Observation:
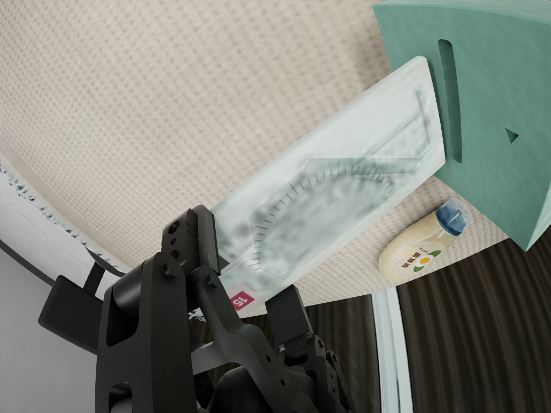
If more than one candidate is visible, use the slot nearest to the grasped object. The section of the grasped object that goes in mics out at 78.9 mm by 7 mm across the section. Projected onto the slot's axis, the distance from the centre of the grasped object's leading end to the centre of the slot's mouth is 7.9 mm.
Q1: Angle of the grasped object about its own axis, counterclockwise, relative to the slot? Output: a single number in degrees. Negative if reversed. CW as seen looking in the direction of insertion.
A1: -1

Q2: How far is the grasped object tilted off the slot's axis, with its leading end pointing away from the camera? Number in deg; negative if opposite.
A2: -2

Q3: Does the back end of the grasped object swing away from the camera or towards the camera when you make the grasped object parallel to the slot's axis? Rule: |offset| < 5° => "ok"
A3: ok

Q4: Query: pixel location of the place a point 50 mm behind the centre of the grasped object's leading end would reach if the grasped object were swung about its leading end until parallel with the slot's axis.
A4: (372, 152)

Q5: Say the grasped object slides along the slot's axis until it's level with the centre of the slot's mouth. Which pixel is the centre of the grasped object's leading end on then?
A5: (445, 108)

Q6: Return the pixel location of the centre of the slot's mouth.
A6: (453, 107)

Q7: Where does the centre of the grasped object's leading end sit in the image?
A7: (436, 113)

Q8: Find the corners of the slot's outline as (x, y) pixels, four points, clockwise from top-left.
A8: (436, 38), (451, 40), (461, 164), (451, 157)

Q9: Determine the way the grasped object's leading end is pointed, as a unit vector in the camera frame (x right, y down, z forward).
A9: [0.80, -0.60, -0.06]

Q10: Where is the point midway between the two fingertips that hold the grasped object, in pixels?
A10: (241, 258)

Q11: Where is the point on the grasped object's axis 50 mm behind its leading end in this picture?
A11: (377, 160)

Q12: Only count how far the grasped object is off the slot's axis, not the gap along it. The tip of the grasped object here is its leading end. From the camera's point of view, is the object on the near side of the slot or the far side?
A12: The far side.

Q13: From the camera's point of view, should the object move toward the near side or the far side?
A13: Toward the near side.

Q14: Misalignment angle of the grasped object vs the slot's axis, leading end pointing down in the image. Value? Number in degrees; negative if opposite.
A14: -6

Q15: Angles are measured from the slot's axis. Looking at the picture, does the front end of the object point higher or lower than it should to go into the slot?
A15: higher
